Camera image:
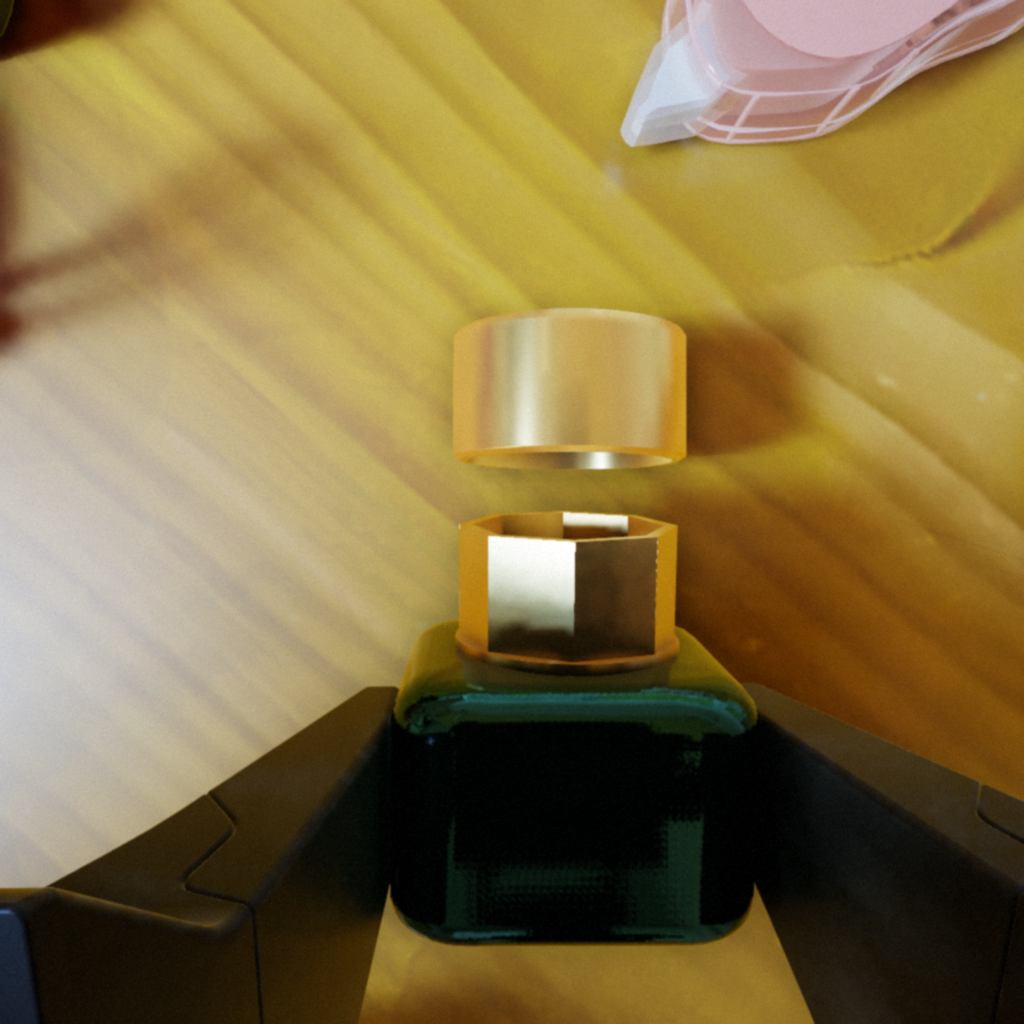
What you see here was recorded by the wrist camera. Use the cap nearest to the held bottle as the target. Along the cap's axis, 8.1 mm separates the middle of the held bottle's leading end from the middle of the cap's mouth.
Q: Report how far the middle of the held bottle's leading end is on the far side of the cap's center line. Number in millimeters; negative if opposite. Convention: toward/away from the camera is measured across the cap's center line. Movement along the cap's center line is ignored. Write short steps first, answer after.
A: Leading end at (568, 521), cap at (568, 461)
Gap along the axis ≈ 8.1 mm
Pushed straight in, it lands at (568, 452)
Its miss has a component of 9.0 px to the near side
Scale that way ≈ 0.71 px/mm
Offset = 9.0 / 0.71 = 12.7 mm
So: -12.7

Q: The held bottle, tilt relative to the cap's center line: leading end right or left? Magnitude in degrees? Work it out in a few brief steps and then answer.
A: Leading end at (568, 521)
30 mm back along its center line: (562, 768)
If it were straight, that would be at (567, 779)
The difference has a component of 4.5 px left
At about 8.45 px/mm, that's 4.5 / 8.45 = 0.5 mm
Its back end leans asin(0.5 / 30) = 1° that way, so its leading end points right
So: 1° right

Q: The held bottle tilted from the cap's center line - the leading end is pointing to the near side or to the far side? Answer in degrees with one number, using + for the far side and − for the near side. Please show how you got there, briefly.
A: If it were straight, the held bottle would be seen about 89° from end-on
It's seen about 96° from end-on
Its back end leans 96 - 89 = 7° to the far side, so its leading end points to the near side
So: -7

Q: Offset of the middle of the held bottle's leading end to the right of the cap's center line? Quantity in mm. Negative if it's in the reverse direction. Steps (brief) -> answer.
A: Leading end at (568, 521), cap at (568, 461)
Gap along the axis ≈ 8.1 mm
Pushed straight in, it lands at (568, 452)
Its miss has a component of 0.2 px right
Scale that way ≈ 8.03 px/mm
Offset = 0.2 / 8.03 = 0.0 mm
So: 0.0

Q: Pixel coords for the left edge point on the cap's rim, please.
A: (466, 461)

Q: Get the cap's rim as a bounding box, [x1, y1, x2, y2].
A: [466, 452, 671, 469]

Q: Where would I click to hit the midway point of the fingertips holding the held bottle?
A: (543, 728)

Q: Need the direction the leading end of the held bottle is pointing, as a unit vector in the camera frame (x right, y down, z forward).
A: [0.02, -0.99, -0.10]
